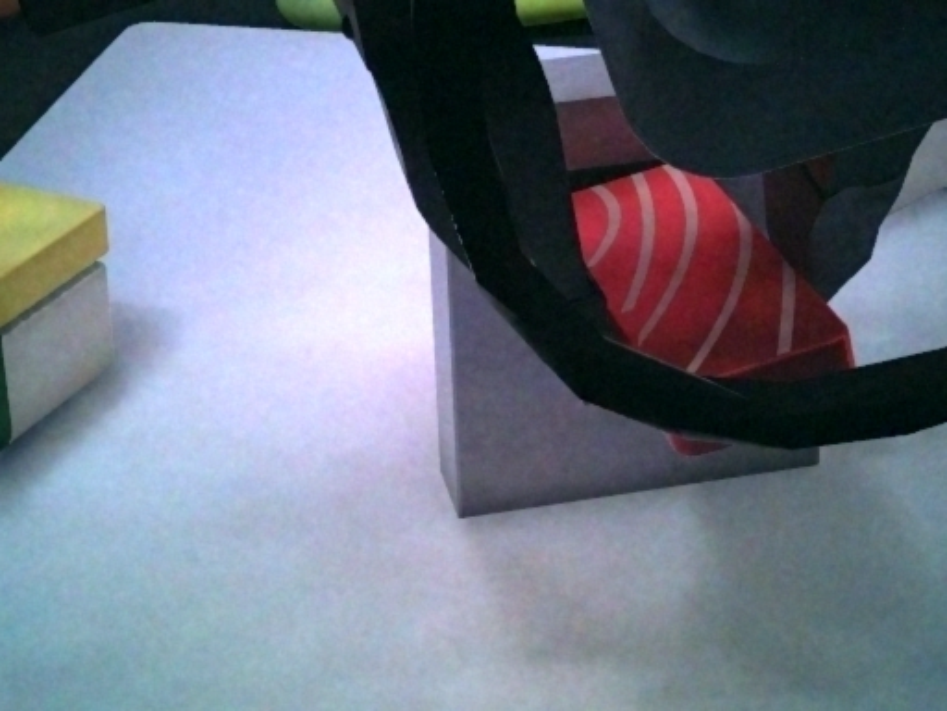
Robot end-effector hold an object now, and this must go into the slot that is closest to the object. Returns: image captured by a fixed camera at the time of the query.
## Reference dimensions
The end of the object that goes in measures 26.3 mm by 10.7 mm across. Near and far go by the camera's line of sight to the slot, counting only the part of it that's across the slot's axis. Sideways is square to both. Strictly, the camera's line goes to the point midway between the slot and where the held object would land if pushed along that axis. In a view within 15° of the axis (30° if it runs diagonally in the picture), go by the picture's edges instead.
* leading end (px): (619, 209)
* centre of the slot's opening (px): (614, 200)
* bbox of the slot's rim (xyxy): [528, 153, 700, 246]
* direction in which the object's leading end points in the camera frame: [-0.20, -0.38, 0.90]
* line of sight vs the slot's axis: 30.2 degrees
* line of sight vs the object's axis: 24.8 degrees
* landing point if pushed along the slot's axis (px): (615, 203)
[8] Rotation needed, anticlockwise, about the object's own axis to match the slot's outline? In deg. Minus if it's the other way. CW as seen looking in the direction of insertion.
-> -10.3
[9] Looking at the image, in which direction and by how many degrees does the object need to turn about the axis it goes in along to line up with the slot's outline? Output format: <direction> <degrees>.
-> clockwise 10.3
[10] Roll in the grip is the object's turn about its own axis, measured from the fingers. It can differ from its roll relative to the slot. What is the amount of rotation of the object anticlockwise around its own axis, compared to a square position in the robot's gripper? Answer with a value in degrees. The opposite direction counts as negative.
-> -0.8
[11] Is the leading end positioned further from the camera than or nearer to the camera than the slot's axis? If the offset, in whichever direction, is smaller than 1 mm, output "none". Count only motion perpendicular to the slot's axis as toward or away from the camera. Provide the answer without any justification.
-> none
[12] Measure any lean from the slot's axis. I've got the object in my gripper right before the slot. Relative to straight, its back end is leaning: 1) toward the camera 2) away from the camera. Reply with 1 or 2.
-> 1
